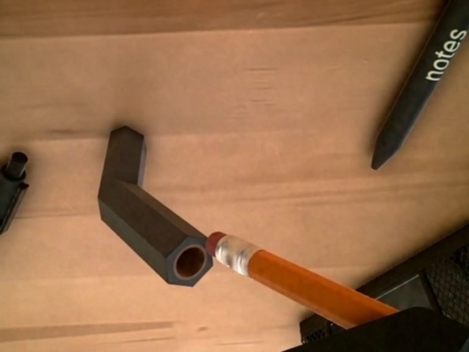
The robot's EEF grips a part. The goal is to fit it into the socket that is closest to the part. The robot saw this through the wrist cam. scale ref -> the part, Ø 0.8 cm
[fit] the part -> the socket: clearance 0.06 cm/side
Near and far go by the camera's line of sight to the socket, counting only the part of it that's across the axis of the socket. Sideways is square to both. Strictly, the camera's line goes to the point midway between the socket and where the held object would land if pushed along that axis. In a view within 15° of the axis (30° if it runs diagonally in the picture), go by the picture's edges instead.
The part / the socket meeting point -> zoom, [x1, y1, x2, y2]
[160, 180, 320, 340]
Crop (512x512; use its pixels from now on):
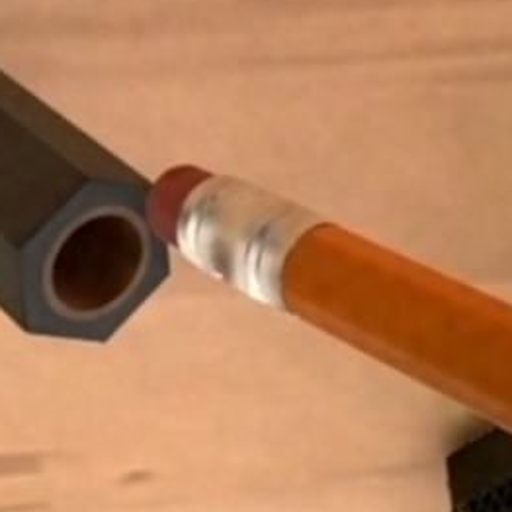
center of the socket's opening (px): (97, 263)
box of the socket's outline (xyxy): [51, 214, 142, 311]
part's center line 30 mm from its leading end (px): (427, 324)
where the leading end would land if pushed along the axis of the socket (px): (130, 167)

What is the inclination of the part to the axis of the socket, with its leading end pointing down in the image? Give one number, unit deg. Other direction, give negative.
7

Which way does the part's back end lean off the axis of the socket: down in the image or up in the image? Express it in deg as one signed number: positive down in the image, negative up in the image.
-7
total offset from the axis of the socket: 9.0 mm
